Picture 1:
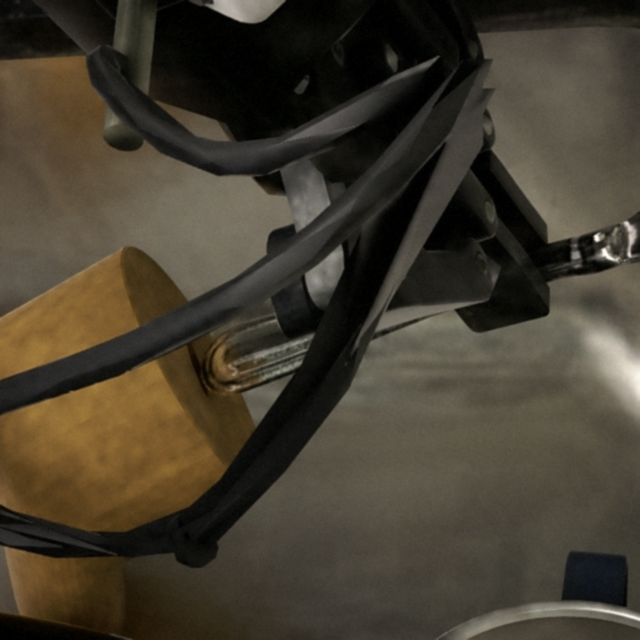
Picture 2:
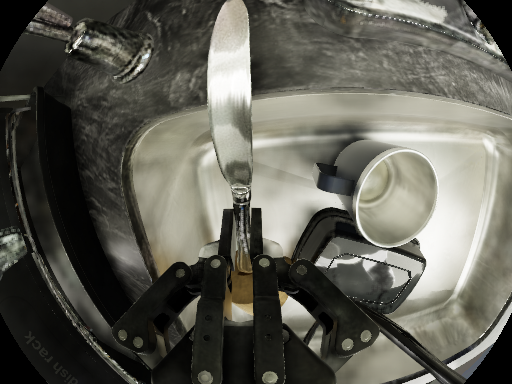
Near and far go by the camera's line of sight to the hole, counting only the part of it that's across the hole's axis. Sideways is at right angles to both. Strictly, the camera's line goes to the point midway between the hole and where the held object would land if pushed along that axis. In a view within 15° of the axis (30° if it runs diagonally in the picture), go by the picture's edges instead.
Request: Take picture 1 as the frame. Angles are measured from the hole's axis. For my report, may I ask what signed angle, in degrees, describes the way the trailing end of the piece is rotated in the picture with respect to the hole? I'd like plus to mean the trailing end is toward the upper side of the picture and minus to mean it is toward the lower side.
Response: -11°

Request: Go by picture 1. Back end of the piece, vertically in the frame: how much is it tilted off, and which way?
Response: 11°, down

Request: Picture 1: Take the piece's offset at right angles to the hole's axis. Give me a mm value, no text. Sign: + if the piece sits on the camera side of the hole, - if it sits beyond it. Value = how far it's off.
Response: 3.1

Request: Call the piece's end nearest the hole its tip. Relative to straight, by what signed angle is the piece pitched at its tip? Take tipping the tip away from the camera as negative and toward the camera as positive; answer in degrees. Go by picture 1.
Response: -17°

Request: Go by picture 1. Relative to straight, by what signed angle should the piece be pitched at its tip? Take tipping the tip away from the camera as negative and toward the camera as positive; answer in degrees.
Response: +17°

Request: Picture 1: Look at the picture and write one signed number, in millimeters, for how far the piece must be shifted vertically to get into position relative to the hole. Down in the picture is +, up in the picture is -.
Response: -1.4 mm

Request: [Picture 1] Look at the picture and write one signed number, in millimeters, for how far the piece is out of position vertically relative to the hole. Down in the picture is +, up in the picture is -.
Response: +1.4 mm
